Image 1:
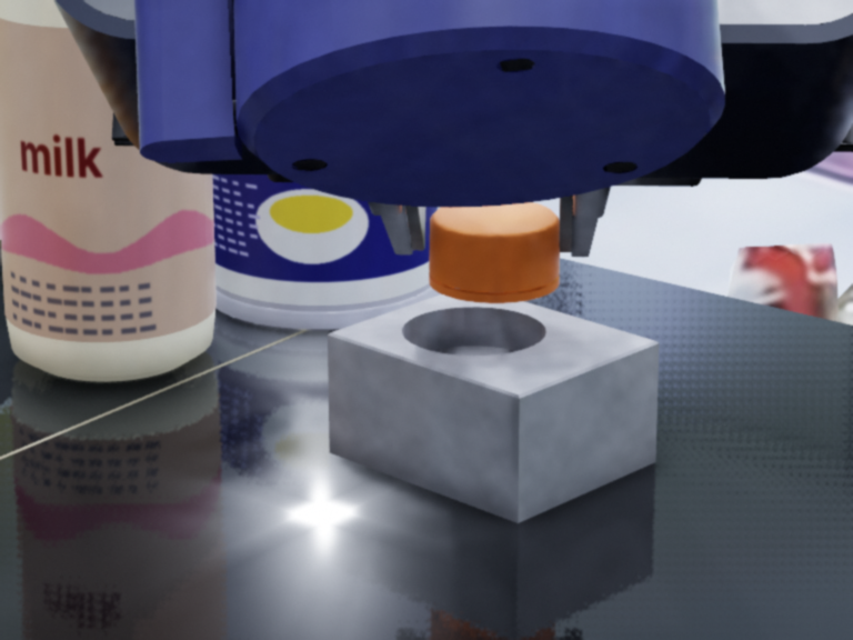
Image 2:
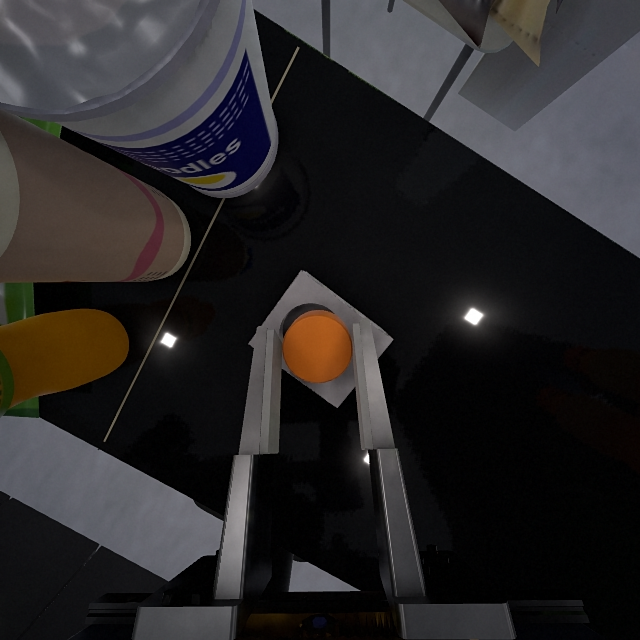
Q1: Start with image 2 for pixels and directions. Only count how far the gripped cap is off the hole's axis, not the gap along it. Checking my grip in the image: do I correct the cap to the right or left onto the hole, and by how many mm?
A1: Left, 5.0 mm

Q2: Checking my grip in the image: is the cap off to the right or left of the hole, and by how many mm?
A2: Right, 5.0 mm
